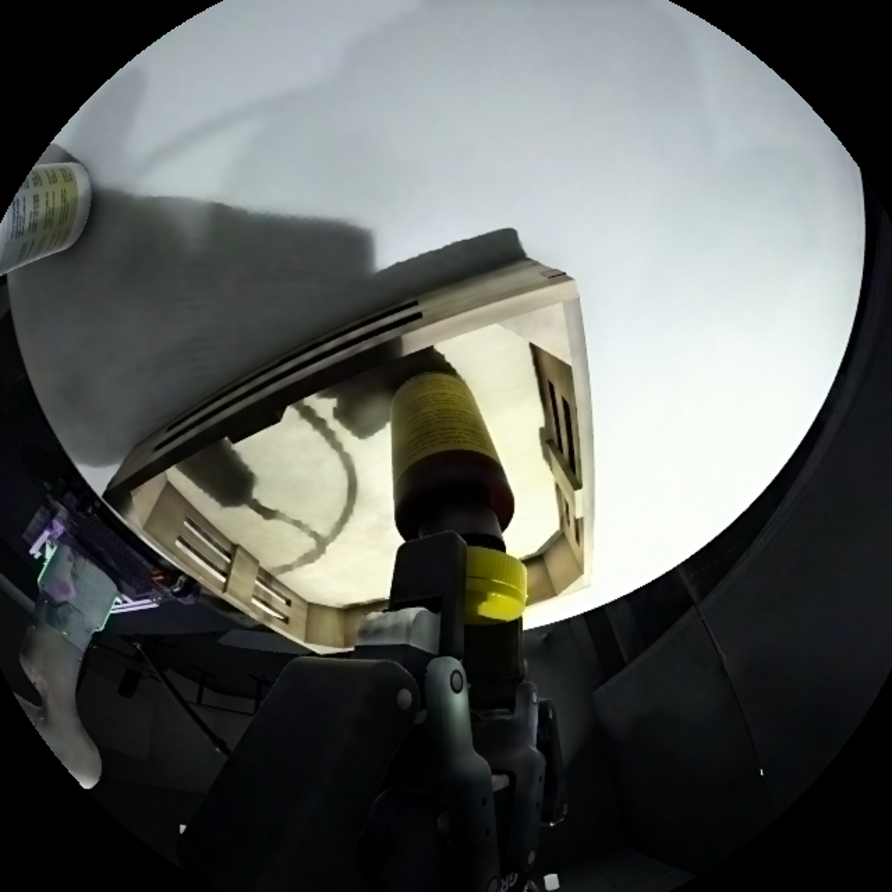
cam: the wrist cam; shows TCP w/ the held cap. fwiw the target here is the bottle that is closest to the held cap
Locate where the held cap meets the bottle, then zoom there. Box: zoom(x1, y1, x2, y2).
zoom(390, 470, 550, 630)
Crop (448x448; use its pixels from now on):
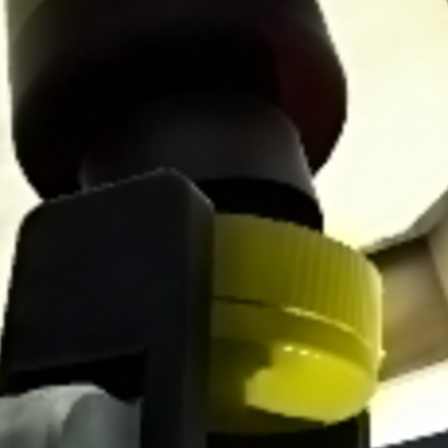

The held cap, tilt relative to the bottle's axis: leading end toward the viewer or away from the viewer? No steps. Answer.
Toward

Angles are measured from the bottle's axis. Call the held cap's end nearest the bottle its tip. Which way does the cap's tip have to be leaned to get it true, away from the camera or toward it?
Away

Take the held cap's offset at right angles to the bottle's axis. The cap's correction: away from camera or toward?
Away from the camera.

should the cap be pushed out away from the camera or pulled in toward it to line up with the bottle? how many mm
pushed out away from the camera, 5 mm
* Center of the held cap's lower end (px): [220, 285]
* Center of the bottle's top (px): [209, 249]
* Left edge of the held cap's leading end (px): [65, 277]
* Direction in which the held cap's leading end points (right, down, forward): [0.12, -0.71, 0.69]
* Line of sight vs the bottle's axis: 58°
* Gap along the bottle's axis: 9 mm
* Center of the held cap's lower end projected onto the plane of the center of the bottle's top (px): [208, 227]
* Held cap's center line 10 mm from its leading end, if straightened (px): [235, 354]
